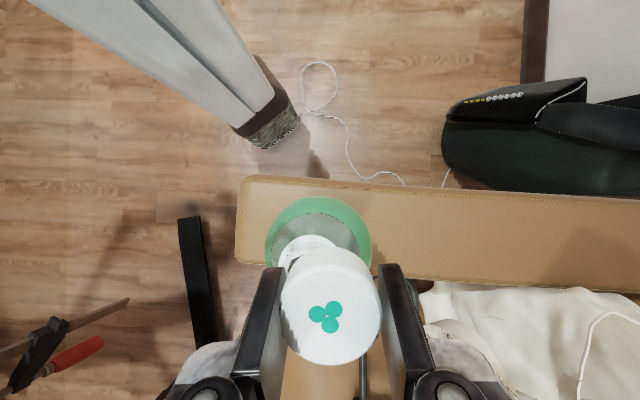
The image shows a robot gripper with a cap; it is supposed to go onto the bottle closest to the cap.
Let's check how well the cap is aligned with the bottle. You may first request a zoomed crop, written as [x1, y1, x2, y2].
[250, 170, 460, 380]
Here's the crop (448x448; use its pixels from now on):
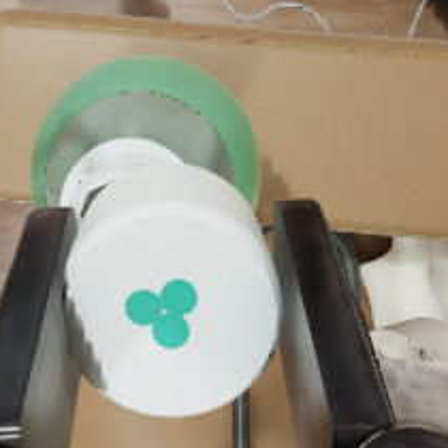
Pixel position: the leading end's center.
(169, 254)
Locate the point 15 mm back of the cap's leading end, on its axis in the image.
(170, 301)
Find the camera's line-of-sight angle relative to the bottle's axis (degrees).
17.5°
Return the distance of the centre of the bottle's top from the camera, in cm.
12.4 cm
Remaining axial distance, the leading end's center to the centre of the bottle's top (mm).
21.1 mm
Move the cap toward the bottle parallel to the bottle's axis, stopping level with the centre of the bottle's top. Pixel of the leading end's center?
(172, 218)
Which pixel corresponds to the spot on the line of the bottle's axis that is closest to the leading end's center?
(107, 272)
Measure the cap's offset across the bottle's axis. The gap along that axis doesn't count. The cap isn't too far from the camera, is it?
No, it isn't.
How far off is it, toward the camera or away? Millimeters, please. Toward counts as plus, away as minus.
+5.1 mm
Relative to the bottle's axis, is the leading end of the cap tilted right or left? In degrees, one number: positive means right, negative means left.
-2.4
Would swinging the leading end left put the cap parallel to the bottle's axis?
No
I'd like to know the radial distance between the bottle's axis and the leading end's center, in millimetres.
10.5 mm
